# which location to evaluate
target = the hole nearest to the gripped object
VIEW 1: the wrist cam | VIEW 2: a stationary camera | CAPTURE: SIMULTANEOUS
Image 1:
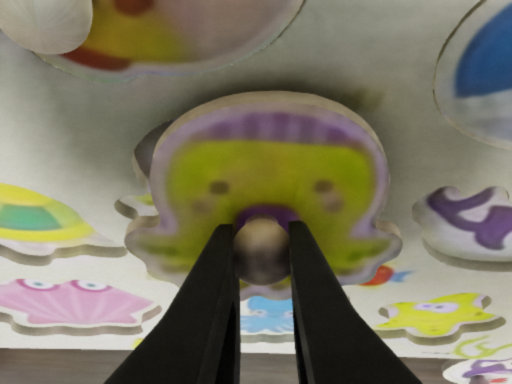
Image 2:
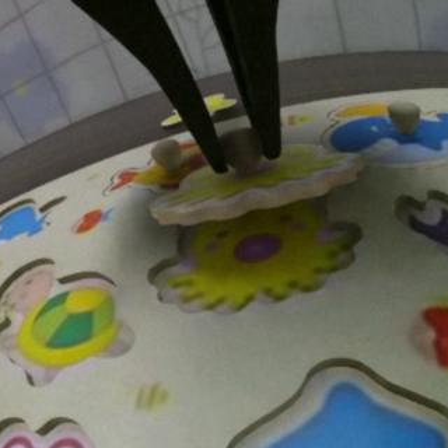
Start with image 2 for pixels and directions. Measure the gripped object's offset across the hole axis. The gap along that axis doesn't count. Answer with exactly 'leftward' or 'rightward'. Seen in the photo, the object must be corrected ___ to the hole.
leftward
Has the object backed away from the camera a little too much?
Yes
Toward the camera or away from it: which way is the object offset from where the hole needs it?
Away
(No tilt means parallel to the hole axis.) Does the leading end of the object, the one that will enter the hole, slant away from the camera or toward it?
toward
